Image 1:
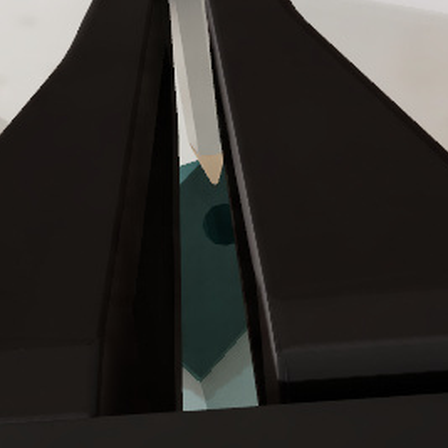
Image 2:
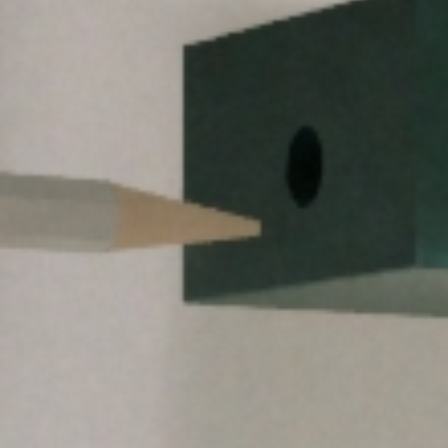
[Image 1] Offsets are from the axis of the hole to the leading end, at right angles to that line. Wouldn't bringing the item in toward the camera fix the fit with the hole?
Yes

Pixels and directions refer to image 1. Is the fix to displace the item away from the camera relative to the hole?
No
